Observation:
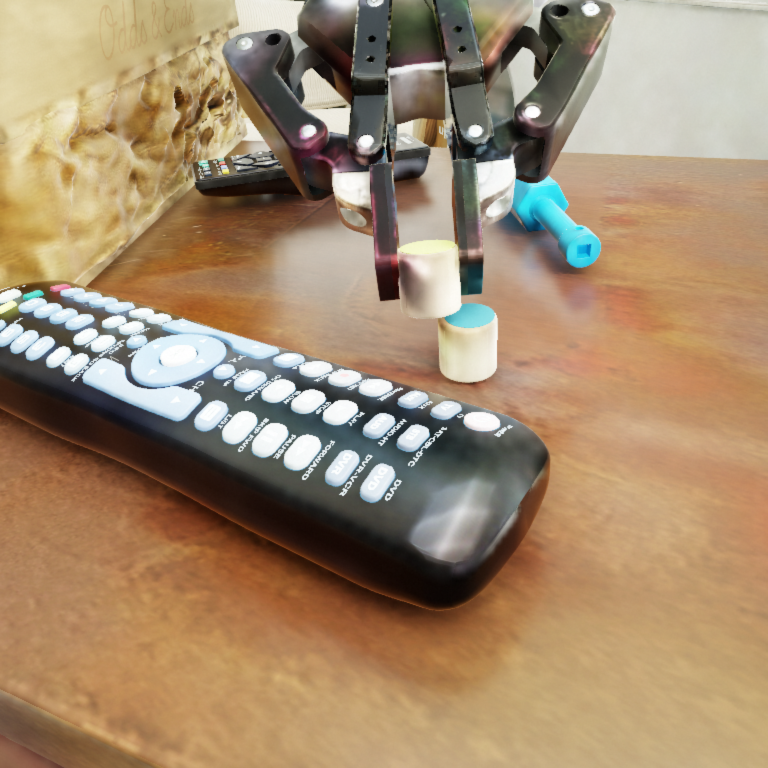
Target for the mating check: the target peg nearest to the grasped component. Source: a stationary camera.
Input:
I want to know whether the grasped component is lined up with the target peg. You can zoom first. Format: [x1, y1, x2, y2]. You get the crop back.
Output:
[310, 180, 540, 410]
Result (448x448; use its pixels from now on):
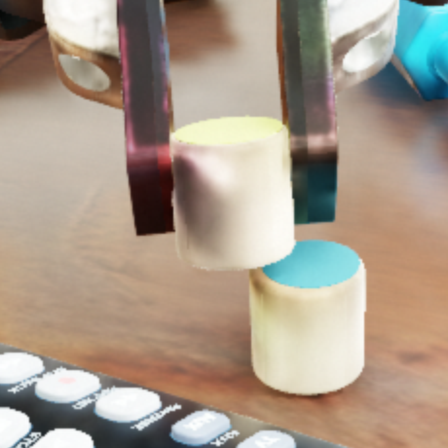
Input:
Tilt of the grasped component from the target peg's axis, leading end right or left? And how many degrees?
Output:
Right, 1.2°
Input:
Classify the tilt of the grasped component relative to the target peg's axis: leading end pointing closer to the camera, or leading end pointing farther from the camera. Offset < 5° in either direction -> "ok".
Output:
Closer
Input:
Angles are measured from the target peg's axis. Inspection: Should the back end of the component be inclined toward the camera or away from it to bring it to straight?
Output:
The back end should be inclined 8.1° toward the camera.
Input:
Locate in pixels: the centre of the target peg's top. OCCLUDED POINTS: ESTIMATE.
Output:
(306, 265)
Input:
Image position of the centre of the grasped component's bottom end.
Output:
(235, 251)
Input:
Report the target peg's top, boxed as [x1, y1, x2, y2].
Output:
[249, 238, 364, 292]
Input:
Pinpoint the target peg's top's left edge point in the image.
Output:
(248, 267)
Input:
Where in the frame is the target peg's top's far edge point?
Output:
(304, 238)
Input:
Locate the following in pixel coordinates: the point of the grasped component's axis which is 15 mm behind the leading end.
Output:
(229, 158)
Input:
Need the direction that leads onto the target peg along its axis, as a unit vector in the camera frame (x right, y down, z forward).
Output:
[0.08, 0.84, 0.54]
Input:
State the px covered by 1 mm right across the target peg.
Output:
6.4
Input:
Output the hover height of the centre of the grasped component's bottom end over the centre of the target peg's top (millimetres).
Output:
2.5 mm
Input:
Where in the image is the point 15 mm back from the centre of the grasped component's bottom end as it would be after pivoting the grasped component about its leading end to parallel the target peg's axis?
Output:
(231, 163)
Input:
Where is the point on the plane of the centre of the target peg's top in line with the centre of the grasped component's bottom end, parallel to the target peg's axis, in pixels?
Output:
(236, 265)
